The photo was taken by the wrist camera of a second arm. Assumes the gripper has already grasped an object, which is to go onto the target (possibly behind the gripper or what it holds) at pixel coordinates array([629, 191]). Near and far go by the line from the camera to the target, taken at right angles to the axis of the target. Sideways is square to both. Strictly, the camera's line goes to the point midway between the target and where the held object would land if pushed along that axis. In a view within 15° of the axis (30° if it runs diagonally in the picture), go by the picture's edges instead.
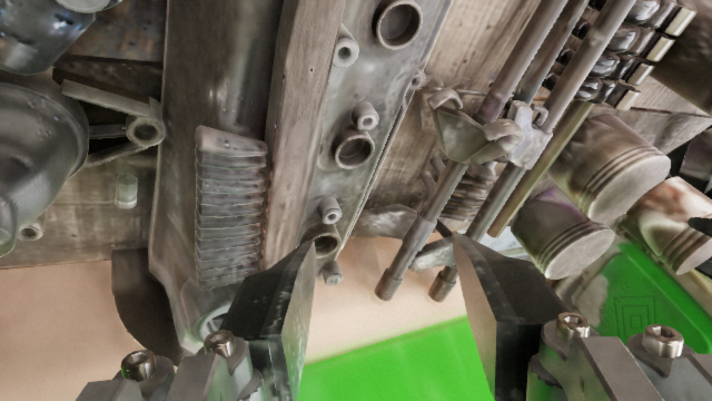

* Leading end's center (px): (650, 203)
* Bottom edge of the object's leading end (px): (622, 227)
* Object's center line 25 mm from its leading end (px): (677, 224)
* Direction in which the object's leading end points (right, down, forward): [-0.42, -0.66, 0.62]
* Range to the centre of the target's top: 43.9 cm
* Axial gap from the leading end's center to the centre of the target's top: 20.4 mm
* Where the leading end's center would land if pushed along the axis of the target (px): (631, 186)
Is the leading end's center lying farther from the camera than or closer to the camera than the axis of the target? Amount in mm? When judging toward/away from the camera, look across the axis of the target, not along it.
Unclear from this view: probably between 14.0 mm closer and 4.0 mm closer. I'd look again from closer, or from another side.
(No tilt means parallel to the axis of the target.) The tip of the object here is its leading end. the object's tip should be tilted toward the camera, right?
no
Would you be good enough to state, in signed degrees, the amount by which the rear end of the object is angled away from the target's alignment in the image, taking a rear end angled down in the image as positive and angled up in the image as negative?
-4°
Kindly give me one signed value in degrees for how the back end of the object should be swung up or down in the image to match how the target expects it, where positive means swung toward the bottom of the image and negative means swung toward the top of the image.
+4°
